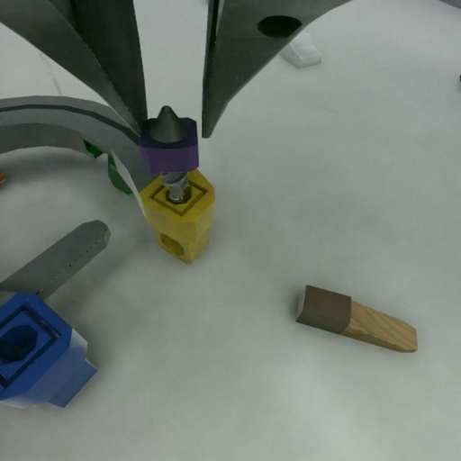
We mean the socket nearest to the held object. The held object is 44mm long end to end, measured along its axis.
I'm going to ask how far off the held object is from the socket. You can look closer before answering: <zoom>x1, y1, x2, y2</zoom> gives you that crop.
<zoom>130, 140, 240, 250</zoom>
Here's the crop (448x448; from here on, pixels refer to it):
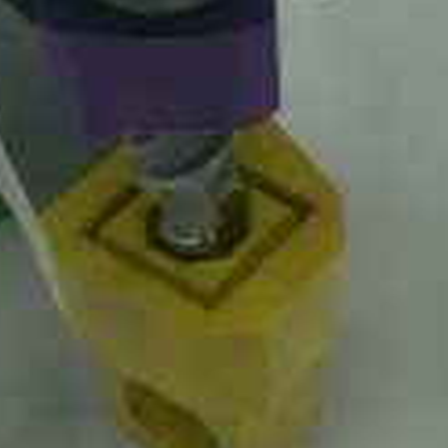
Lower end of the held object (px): (192, 240)
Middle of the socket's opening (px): (196, 219)
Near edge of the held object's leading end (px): (194, 259)
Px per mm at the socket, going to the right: 8.7
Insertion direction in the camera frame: [-0.06, 0.60, 0.80]
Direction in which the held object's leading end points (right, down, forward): [-0.04, 0.66, 0.75]
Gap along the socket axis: 1 mm
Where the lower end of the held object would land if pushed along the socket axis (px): (193, 247)
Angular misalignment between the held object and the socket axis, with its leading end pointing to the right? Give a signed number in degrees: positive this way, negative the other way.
0
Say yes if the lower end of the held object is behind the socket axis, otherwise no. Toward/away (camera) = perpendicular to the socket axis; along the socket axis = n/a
No
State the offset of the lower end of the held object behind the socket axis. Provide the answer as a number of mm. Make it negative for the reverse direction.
-4
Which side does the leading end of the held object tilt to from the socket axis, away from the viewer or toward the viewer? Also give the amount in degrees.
Toward, 5°
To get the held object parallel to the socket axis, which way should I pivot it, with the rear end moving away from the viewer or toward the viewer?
Toward
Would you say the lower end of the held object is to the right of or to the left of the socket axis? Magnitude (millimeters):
Left, 1 mm
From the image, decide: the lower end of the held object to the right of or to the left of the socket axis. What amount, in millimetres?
Left, 1 mm
